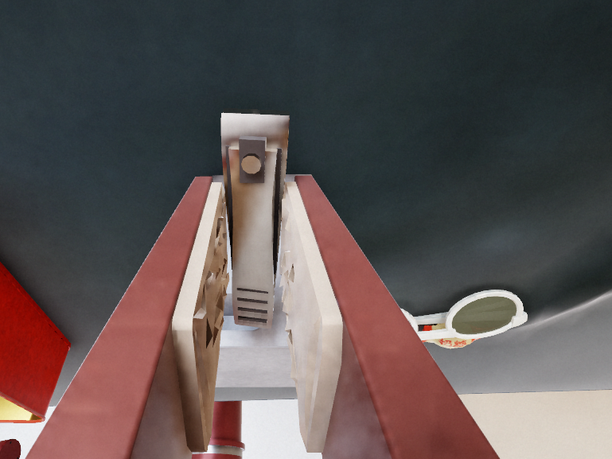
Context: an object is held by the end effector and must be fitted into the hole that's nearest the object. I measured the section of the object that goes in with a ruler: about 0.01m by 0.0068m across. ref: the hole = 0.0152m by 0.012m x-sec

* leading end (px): (254, 319)
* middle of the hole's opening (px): (235, 311)
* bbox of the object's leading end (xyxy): [234, 308, 273, 331]
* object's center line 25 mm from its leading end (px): (254, 247)
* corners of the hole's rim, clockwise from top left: (211, 293), (259, 293), (260, 330), (208, 330)
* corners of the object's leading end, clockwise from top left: (238, 308), (273, 312), (271, 331), (234, 327)
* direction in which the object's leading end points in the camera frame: [0.01, 0.80, 0.60]

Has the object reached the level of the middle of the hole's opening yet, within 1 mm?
no
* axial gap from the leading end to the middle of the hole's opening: 10.9 mm
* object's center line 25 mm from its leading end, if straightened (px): (253, 266)
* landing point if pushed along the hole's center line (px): (254, 336)

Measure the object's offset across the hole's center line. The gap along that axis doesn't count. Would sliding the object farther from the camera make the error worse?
No

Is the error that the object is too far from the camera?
No

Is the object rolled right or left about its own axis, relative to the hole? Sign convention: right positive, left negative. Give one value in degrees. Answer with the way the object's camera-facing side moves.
-8.5

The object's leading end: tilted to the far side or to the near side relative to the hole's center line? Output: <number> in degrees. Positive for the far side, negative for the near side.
-12.0

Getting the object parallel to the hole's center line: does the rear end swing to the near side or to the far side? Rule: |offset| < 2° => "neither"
near side

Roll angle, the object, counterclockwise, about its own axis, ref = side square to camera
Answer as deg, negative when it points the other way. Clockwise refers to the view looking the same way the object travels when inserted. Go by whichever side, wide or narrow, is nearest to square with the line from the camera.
-7.9

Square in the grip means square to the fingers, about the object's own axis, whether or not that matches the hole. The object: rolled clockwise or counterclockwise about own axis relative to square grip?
clockwise
